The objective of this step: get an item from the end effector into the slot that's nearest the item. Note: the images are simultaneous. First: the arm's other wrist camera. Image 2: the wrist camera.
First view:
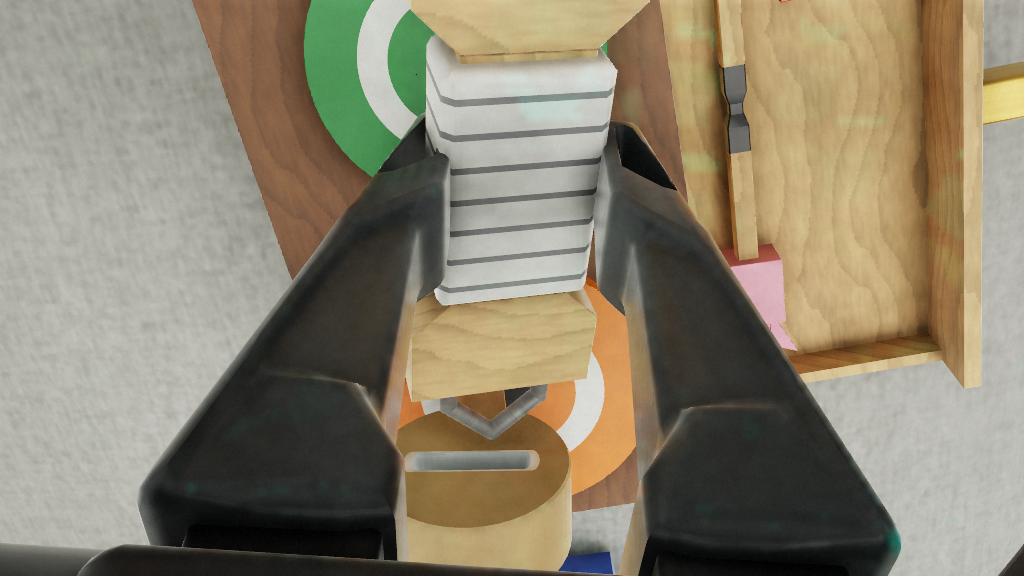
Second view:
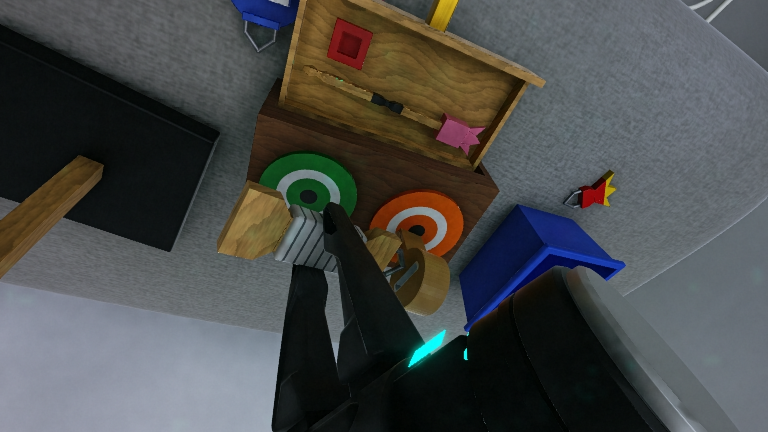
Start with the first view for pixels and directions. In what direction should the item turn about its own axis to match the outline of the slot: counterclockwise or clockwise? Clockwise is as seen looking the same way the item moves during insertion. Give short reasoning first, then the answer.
Across its leading end, its midline runs from (479, 438) to (502, 434)
Matched to the slot, that would run from (479, 435) to (502, 437)
So it's rolled about 16° counterclockwise
Answer: Clockwise
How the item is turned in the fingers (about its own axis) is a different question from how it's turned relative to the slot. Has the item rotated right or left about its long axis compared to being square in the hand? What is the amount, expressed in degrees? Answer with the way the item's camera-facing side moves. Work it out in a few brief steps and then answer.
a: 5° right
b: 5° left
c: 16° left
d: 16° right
Across its leading end, its midline runs from (479, 438) to (502, 434)
Square in the fingers, that would run from (479, 435) to (502, 437)
So it's rolled about 16° right
Answer: d
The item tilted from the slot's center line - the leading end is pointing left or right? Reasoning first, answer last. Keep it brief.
Leading end at (490, 436)
50 mm back along its center line: (509, 204)
If it were straight, that would be at (476, 171)
The difference has a component of 29.5 px right
At about 6.67 px/mm, that's 29.5 / 6.67 = 4.4 mm
Its rear end leans asin(4.4 / 50) = 5° that way, so its leading end points left
Answer: Left
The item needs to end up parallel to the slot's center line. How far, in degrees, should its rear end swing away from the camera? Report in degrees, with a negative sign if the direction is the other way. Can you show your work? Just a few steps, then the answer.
If it were straight, the item would be seen about 54° from end-on
It's seen about 42° from end-on
Its rear end leans 54 - 42 = 12° towards the camera, so its leading end points away from the camera
Answer: 12
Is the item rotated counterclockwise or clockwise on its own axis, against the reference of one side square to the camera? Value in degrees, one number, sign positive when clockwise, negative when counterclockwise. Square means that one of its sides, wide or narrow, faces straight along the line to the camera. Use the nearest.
-17
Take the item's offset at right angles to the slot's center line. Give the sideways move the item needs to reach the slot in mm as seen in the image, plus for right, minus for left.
-3.8 mm
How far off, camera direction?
3.7 mm too far from the camera.
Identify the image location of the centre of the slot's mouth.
(471, 460)
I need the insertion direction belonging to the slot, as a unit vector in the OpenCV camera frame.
[0.04, 0.89, 0.45]
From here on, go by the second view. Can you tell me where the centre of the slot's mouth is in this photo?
(405, 276)
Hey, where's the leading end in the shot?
(404, 266)
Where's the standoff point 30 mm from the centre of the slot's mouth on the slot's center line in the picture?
(359, 260)
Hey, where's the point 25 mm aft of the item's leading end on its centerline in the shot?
(370, 256)
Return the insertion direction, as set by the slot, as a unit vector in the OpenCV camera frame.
[0.84, 0.36, 0.40]
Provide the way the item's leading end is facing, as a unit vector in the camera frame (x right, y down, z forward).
[0.74, 0.30, 0.60]
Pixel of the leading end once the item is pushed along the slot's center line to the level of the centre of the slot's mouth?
(408, 267)
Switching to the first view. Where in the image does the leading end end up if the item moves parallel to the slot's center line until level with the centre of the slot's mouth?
(491, 446)
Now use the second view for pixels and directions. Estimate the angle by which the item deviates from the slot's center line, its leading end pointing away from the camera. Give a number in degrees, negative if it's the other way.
13
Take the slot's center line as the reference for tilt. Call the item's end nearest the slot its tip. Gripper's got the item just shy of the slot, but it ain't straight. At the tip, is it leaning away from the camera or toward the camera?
Away
